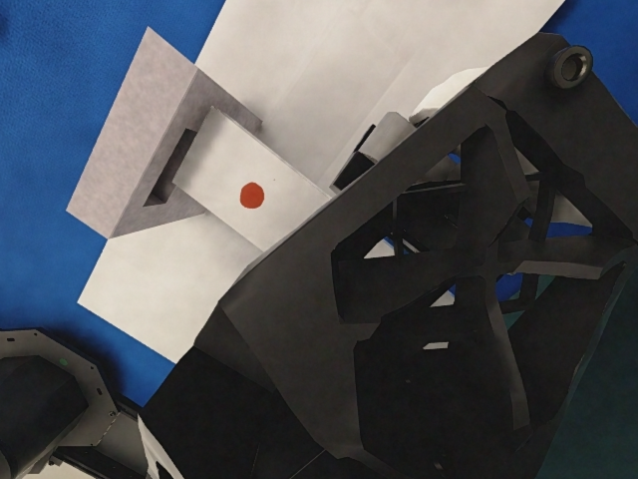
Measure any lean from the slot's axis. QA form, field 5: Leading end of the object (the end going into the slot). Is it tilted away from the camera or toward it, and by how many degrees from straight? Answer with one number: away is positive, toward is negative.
3.6°
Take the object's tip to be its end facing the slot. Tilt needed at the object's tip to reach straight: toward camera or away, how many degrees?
Toward, 3.6°
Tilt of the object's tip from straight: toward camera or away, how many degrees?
Away, 3.6°
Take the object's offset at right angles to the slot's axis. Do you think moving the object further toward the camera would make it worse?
Yes
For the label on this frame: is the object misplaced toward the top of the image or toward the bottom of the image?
Top
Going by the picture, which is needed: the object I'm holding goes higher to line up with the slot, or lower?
lower
